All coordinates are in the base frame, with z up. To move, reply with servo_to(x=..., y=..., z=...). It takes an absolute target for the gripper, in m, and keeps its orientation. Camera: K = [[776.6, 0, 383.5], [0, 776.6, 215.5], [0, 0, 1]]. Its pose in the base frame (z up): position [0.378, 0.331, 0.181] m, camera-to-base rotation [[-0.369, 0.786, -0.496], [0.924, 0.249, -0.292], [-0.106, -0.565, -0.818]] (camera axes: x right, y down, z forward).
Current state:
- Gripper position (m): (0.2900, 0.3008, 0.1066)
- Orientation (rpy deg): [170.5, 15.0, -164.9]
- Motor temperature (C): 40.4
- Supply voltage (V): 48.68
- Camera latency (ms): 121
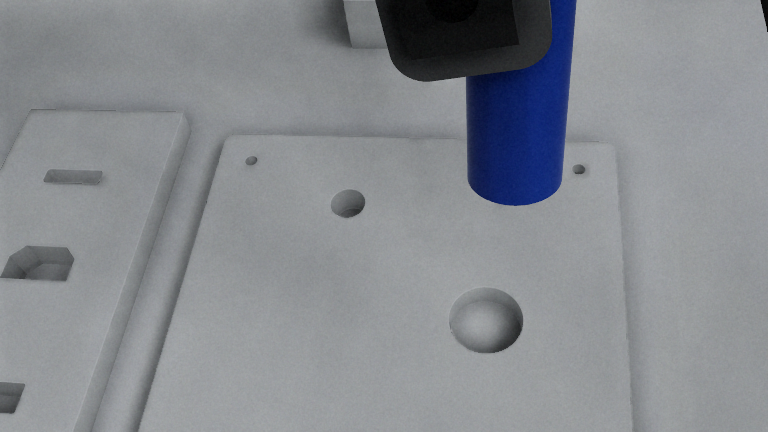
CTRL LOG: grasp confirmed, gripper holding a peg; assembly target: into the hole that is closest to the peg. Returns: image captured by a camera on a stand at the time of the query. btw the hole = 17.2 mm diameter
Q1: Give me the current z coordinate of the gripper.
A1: 0.1066 m
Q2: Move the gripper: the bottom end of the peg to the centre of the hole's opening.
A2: servo_to(x=0.2899, y=0.2957, z=0.0496)
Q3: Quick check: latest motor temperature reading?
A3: 40.4 C
